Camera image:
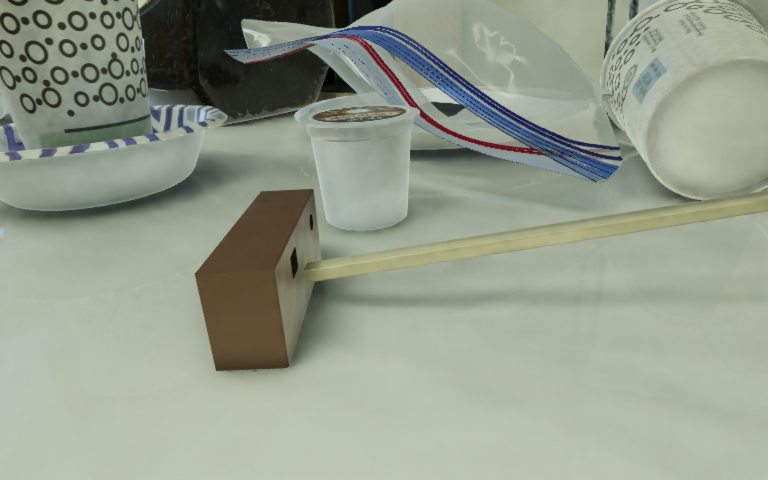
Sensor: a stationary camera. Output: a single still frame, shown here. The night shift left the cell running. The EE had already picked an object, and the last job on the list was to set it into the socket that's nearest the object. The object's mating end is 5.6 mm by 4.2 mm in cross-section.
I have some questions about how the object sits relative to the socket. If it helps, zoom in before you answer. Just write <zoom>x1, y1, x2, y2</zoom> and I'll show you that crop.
<zoom>280, 220, 400, 340</zoom>
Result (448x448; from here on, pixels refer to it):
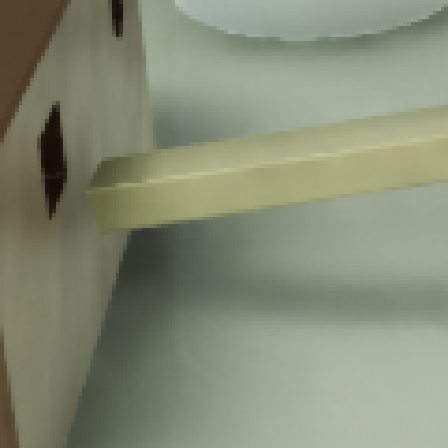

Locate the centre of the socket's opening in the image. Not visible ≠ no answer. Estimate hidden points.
(53, 159)

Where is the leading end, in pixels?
(101, 196)

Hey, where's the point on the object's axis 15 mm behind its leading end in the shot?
(280, 168)

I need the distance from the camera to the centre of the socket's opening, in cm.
14.5 cm

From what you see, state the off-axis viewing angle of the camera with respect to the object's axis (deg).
69

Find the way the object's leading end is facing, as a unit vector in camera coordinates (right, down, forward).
[-0.97, 0.16, 0.20]

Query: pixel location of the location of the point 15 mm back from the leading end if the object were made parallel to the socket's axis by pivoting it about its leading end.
(288, 188)

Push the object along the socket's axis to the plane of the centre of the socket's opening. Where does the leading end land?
(79, 197)

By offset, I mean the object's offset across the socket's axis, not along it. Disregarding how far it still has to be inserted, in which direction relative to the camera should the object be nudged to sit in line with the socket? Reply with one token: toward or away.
toward

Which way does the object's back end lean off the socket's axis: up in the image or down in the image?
Up

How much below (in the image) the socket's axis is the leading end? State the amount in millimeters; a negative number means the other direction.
3.0

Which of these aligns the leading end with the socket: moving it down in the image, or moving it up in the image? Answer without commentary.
Up

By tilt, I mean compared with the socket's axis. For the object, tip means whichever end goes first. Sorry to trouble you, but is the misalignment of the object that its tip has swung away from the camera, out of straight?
Yes
